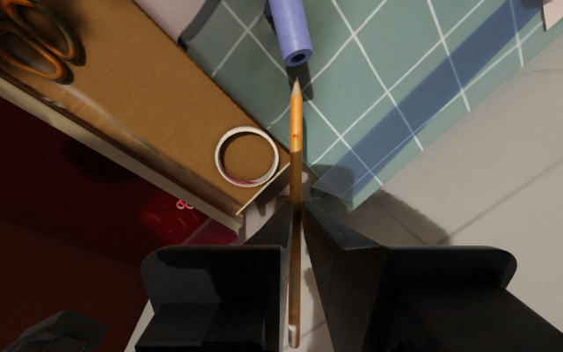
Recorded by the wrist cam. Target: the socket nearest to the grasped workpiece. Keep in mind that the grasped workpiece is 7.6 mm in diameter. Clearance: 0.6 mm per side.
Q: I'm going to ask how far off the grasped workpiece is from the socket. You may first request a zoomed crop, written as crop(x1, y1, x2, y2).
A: crop(240, 40, 340, 140)
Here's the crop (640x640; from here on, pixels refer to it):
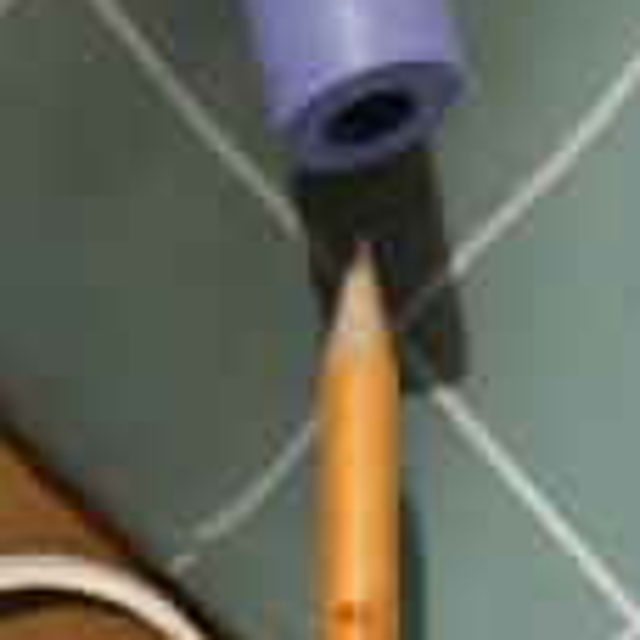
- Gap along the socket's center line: 7.0 mm

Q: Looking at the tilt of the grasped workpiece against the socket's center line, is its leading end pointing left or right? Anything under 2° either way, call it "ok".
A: Right
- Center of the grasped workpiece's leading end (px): (360, 231)
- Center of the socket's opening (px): (369, 119)
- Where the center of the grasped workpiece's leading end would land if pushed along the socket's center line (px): (343, 156)

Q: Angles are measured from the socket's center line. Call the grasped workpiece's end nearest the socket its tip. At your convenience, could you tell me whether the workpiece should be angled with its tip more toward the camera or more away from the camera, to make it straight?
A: Toward

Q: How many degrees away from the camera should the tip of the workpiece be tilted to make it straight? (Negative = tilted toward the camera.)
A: -11°
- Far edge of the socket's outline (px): (373, 141)

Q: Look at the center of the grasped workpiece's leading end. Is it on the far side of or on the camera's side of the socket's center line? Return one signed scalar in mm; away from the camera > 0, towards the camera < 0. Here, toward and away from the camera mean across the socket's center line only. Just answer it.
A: 5.2

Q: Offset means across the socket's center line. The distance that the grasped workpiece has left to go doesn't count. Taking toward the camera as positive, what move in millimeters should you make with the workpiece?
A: 5.2 mm
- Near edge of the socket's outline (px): (365, 95)
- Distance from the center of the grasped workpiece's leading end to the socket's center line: 6.0 mm
